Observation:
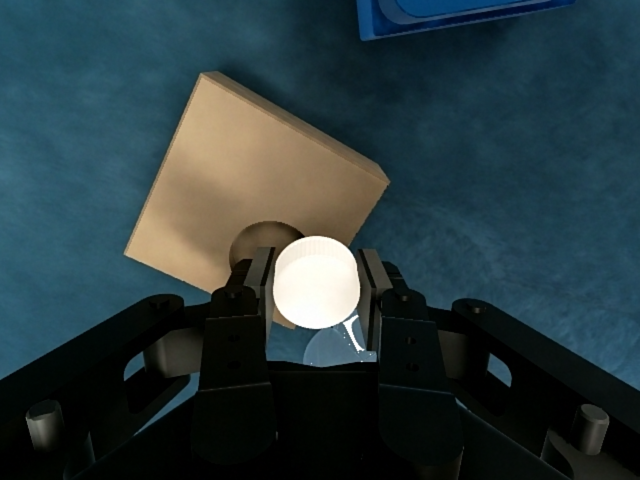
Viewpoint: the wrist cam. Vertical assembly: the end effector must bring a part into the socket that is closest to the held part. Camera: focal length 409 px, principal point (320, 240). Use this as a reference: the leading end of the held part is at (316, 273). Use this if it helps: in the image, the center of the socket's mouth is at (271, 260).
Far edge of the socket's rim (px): (270, 296)
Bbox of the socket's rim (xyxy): [229, 221, 313, 296]
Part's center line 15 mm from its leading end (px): (316, 295)
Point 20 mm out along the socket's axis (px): (267, 285)
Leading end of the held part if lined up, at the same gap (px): (270, 267)
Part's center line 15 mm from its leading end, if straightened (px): (317, 293)

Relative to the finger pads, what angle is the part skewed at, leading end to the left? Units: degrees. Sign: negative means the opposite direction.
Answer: 1
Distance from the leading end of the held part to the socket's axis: 17.7 mm
